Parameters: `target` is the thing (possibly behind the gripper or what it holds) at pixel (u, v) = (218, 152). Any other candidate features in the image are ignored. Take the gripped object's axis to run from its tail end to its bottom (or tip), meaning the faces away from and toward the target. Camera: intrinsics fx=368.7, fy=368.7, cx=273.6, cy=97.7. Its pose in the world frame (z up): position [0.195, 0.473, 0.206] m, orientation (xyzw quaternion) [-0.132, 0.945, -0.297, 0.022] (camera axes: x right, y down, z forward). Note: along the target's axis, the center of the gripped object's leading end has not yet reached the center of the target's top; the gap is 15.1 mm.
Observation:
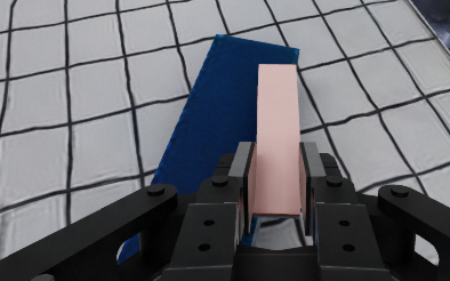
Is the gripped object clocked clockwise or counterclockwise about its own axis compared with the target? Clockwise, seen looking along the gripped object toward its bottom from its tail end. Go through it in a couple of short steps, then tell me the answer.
Across its bottom, its midline runs from (256, 136) to (298, 136)
Matched to the target, that would run from (257, 132) to (297, 140)
So it's rolled about 12° counterclockwise
Final answer: counterclockwise
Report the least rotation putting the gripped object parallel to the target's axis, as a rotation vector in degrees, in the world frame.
[8, -1, 0]
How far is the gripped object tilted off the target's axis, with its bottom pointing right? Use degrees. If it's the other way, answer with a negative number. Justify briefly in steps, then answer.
Bottom at (277, 136)
10 mm back along its center line: (277, 128)
If it were straight, that would be at (278, 125)
The difference has a component of 1.6 px left
At about 2.23 px/mm, that's 1.6 / 2.23 = 0.7 mm
Its tail end leans asin(0.7 / 10) = 4° that way, so its bottom points right
Final answer: 4
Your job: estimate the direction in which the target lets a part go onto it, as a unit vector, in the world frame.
[0.00, 0.00, -1.00]
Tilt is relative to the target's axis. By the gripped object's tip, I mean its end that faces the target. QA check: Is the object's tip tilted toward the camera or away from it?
The tip is tilted 8° away from the camera.
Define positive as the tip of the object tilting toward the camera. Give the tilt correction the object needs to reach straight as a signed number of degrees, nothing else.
8
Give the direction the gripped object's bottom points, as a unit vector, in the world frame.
[-0.02, -0.15, -0.99]
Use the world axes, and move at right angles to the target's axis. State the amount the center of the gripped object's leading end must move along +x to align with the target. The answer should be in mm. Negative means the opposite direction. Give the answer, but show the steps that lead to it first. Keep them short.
Move right ≈ -28.6 mm, along [-0.94, -0.34, 0.00]
Move farther from the camera ≈ 1.0 mm, along [0.34, -0.94, 0.00]
x: -28.6 × -0.94 + 1.0 × 0.34 = 27.2 mm
Final answer: 27.2
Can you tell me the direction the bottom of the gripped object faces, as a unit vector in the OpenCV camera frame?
[0.02, 0.45, 0.89]
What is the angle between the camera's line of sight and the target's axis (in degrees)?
27
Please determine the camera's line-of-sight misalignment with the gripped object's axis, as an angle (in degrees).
21
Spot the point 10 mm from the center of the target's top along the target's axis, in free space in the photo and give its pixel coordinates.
(217, 143)
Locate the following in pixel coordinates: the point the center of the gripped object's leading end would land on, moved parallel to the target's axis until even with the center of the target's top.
(276, 151)
